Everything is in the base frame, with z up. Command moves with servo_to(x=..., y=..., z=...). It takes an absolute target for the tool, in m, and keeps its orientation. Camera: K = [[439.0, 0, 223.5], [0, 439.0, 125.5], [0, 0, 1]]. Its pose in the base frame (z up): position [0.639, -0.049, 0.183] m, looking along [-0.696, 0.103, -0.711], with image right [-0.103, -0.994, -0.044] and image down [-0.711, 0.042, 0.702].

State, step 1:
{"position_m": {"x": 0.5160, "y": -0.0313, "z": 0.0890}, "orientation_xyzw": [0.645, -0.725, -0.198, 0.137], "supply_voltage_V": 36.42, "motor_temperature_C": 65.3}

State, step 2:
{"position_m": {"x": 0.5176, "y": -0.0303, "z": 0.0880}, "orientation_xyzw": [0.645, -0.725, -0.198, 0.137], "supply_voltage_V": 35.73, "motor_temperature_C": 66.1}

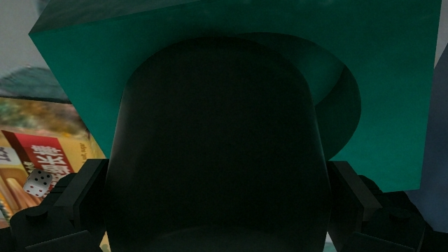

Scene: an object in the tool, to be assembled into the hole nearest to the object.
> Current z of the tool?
0.0880 m
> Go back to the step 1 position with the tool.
servo_to(x=0.5160, y=-0.0313, z=0.0890)
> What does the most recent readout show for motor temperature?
66.1 C
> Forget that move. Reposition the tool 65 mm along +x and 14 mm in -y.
servo_to(x=0.5826, y=-0.0443, z=0.0880)
